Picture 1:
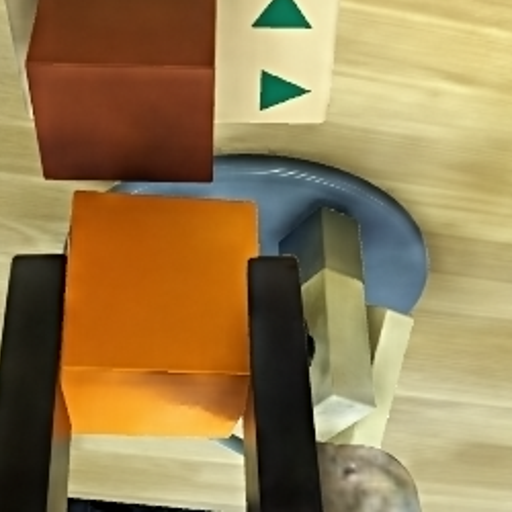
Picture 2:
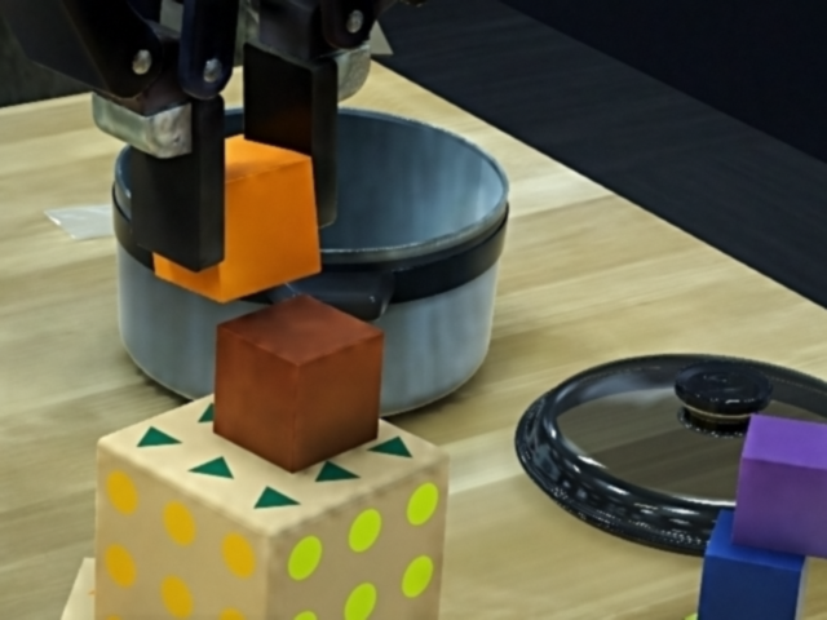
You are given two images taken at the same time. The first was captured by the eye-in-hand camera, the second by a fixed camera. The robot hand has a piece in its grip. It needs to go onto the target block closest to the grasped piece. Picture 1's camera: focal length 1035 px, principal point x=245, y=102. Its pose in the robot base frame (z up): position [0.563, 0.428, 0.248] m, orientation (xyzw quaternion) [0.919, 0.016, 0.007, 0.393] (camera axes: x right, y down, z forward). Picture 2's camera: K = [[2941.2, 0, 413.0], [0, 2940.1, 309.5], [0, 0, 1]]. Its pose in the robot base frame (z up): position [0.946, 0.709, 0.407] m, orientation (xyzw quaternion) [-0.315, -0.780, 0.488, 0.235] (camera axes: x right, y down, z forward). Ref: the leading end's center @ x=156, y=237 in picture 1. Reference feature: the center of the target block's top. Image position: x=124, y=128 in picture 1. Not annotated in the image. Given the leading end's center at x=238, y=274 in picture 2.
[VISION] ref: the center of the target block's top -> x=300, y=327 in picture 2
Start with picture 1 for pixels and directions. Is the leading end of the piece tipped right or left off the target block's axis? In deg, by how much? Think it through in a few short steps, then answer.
Leading end at x=156, y=237
20 mm back along its center line: x=153, y=368
If it were straight, that would be at x=147, y=358
The difference has a component of 7.4 px right
At about 7.42 px/mm, that's 7.4 / 7.42 = 1.0 mm
Its tail end leans asin(1.0 / 20) = 3° that way, so its leading end points left
Answer: 3 degrees left
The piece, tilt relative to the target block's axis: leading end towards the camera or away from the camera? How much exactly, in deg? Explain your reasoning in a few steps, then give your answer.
If it were straight, the piece would be seen about 54° from end-on
It's seen about 62° from end-on
Its tail end leans 62 - 54 = 8° away from the camera, so its leading end points towards the camera
Answer: 8 degrees towards
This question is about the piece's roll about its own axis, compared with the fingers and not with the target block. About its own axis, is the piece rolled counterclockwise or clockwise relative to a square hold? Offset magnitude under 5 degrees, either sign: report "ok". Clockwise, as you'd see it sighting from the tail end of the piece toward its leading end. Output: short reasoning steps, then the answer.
Across its leading end, its midline runs from x=69, y=232 to x=240, y=242
Square in the fingers, that would run from x=69, y=237 to x=242, y=237
So it's rolled about 7° clockwise
Answer: clockwise
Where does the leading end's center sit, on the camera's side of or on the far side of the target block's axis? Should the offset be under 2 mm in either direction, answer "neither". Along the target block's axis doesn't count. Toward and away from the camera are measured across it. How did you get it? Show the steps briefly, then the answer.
Picture 1: leading end at x=156, y=237, target block at x=124, y=128
Picture 2: leading end at x=238, y=274, target block at x=300, y=327
Let g be the gap along the axis, d the offset away from picture 1's camera, and s the offset to the right in picture 1
s ≈ 6.0 mm
In picture 1 it looks 15.5 mm out along the axis: 0.74 g + 0.67 d - 0.02 s = 15.5
In picture 2 it looks -13.6 mm across the axis (right is positive): -0.64 d - 0.77 s = -13.6
Solving: g = 8.4 mm, d = 14.0 mm
Answer: far side
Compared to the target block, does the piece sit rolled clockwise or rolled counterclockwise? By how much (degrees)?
8 degrees clockwise
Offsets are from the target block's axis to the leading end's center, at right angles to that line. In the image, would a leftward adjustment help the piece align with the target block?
Yes
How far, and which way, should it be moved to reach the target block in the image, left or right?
6.0 mm left
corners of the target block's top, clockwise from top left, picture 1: x=22, y=63, x=215, y=68, x=213, y=185, x=42, y=181
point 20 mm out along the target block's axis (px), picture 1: x=111, y=242
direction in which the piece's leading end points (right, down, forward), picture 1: [-0.03, -0.82, 0.58]
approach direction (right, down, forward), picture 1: [0.00, -0.72, 0.69]
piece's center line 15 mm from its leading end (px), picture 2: x=231, y=206
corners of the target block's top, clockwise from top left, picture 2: x=214, y=324, x=303, y=292, x=386, y=330, x=297, y=364
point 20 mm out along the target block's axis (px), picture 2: x=305, y=239
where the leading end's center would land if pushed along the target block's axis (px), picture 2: x=236, y=310
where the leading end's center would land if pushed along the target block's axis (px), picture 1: x=159, y=193
